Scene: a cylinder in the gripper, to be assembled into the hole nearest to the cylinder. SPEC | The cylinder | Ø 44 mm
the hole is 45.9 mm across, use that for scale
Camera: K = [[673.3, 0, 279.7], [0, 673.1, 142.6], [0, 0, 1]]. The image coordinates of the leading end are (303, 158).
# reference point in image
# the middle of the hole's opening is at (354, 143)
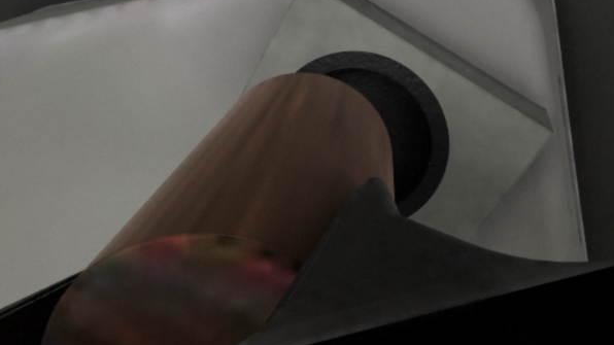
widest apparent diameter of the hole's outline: 152 px
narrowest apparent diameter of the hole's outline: 143 px
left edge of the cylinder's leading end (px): (218, 155)
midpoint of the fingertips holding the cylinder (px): (235, 245)
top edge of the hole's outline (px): (356, 68)
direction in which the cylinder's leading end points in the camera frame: [0.14, -0.28, 0.95]
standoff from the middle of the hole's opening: 38.1 mm
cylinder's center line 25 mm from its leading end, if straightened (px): (273, 190)
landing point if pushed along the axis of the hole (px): (336, 124)

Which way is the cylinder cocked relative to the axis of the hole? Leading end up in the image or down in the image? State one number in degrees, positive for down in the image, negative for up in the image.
-1

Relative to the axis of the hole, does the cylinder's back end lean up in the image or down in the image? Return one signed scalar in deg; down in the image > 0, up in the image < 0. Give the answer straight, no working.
1

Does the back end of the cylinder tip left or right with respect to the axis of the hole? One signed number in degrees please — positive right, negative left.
9

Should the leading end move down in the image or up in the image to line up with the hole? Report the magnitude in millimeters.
5.5 mm down

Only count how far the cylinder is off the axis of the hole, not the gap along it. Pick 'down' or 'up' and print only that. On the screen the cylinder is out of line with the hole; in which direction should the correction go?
down
